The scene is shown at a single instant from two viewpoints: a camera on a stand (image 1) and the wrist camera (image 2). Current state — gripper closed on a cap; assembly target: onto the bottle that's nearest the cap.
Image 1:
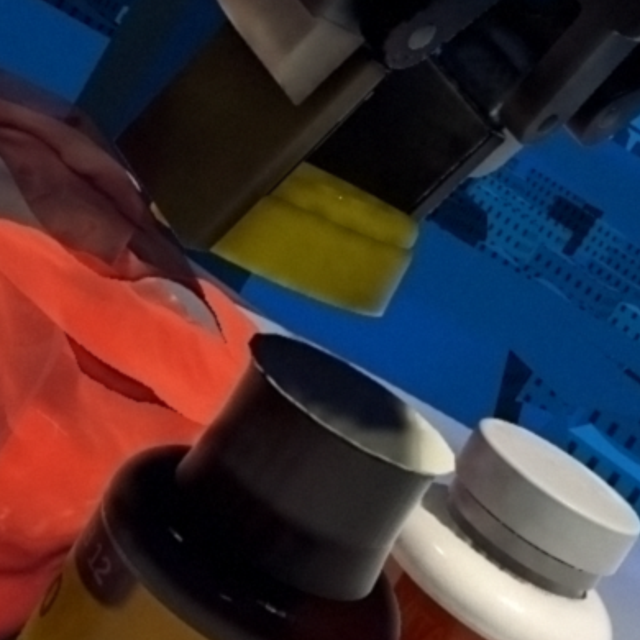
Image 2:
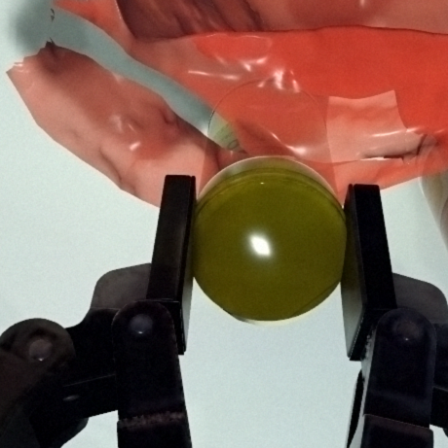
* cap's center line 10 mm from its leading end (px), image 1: (294, 201)
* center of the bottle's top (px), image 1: (353, 400)

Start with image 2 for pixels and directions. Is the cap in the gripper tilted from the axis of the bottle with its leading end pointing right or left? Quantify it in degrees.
1° left

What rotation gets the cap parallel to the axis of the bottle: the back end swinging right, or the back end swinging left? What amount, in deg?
1° left
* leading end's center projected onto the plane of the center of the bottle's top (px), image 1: (236, 310)
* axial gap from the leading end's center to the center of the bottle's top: 0.9 cm
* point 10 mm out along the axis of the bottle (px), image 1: (387, 344)
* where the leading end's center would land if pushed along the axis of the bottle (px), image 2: (267, 209)
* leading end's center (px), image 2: (267, 228)

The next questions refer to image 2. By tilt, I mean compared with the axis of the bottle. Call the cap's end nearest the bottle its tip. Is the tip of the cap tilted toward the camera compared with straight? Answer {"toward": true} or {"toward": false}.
{"toward": false}

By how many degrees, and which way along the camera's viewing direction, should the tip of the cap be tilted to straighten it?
8° toward the camera
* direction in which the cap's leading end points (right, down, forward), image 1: [-0.42, 0.91, 0.03]
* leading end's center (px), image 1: (267, 260)
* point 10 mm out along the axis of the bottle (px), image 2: (269, 301)
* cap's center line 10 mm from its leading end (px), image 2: (268, 245)

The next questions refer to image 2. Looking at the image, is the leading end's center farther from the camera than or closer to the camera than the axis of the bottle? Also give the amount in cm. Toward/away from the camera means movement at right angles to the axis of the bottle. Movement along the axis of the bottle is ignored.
2.4 cm closer

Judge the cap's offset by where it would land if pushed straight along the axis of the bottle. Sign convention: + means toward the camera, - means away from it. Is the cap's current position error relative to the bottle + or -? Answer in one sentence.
The error is +.
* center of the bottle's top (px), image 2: (269, 279)

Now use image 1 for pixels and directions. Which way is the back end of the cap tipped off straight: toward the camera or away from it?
The back end is tipped away from the camera.

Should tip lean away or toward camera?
away
